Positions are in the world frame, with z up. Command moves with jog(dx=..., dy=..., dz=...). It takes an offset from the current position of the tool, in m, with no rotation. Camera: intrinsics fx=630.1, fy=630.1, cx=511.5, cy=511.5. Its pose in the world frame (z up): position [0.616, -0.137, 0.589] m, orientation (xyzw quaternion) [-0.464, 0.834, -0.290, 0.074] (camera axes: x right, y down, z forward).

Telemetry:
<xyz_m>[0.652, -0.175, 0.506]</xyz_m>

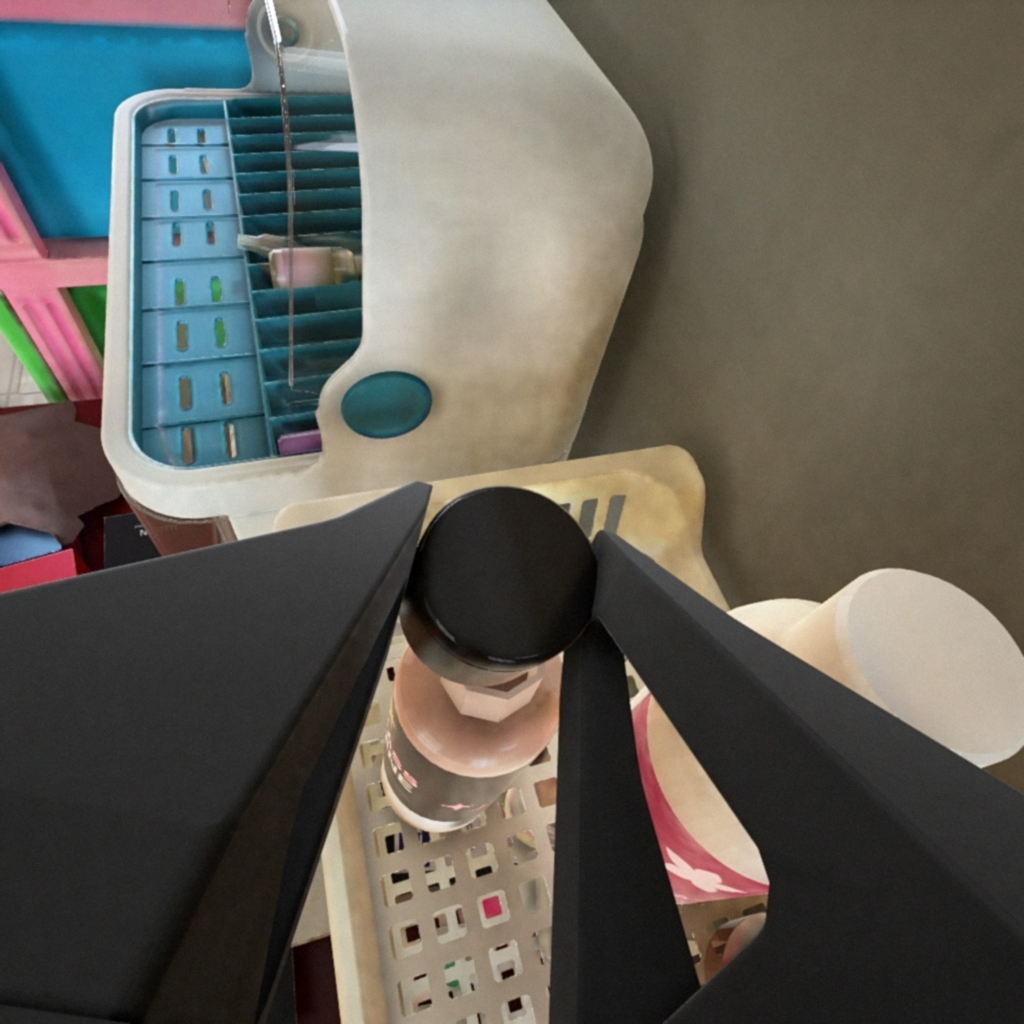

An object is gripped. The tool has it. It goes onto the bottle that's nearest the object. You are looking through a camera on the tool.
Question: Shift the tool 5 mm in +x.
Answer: jog(dx=0.005, dy=0.000, dz=0.000)

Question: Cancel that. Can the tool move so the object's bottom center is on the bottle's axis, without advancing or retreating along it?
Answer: jog(dx=-0.001, dy=-0.007, dz=0.000)
